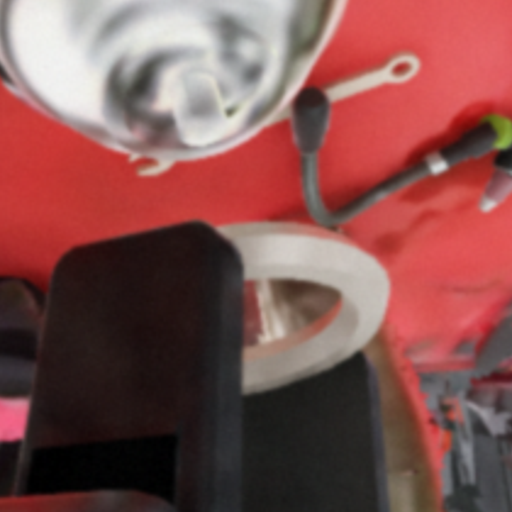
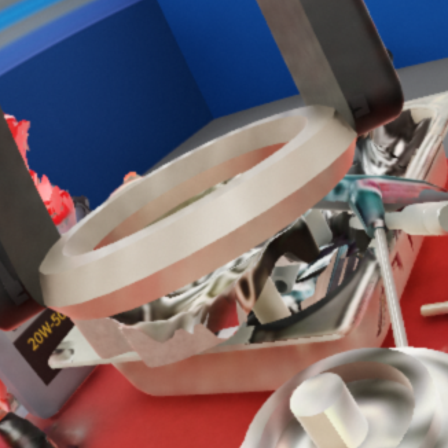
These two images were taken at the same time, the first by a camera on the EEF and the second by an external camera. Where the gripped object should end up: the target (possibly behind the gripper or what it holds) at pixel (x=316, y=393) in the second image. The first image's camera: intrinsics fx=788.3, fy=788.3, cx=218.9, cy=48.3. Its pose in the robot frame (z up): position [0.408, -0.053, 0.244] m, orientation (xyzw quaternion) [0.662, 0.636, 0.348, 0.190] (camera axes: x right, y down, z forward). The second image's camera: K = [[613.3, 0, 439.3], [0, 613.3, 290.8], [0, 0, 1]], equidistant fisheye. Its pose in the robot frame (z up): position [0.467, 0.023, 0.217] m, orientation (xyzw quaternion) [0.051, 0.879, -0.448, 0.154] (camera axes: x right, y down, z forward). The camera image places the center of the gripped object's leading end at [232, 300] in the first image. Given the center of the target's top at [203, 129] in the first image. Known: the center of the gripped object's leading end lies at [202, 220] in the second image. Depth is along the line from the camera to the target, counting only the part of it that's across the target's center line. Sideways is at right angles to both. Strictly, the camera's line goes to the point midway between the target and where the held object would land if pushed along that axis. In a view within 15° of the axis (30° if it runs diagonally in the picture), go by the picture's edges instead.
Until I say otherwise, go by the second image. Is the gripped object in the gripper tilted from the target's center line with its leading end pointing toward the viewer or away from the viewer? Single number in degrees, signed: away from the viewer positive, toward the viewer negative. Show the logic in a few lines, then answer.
Leading end at [202, 220]
10 mm back along its center line: [164, 144]
If it were straight, that would be at [161, 146]
The difference has a component of 1.1 px away from the viewer
At about 1.48 px/mm, that's 1.1 / 1.48 = 0.7 mm
Its rear end leans asin(0.7 / 10) = 4° that way, so its leading end points toward the viewer
=> -4
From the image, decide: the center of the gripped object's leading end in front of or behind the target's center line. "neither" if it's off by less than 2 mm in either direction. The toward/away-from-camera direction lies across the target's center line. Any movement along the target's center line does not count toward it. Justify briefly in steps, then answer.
The second image: leading end at [202, 220], target at [316, 393]
The first image: leading end at [232, 300], target at [203, 129]
Let g be the gap along the axis, d the offset away from the second image's camera, and s the offset to the right in the second image
s ≈ -0.9 mm
In the second image it looks 23.8 mm out along the axis: 0.8 g + 0.6 d = 23.8
In the first image it looks -2.2 mm across the axis (right is positive): -0.93 d - 0.38 s = -2.2
Solving: g = 27.7 mm, d = 2.7 mm
=> behind
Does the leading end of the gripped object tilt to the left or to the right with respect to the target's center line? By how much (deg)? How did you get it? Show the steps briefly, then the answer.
Leading end at [202, 220]
10 mm back along its center line: [164, 144]
If it were straight, that would be at [161, 146]
The difference has a component of 2.9 px to the right
At about 8.95 px/mm, that's 2.9 / 8.95 = 0.3 mm
Its rear end leans asin(0.3 / 10) = 2° that way, so its leading end points to the left
=> 2° left
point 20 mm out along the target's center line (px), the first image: [233, 239]
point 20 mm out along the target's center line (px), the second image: [243, 276]
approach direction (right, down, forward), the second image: [0.32, 0.77, 0.55]
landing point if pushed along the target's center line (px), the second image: [304, 387]
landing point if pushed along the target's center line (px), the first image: [191, 140]
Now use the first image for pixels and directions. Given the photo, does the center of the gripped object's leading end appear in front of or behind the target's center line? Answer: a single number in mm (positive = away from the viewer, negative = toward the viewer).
1.9
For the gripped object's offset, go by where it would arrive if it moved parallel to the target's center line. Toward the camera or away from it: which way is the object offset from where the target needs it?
Away
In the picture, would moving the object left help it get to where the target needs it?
No
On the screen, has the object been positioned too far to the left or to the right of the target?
It has been positioned too far to the left.
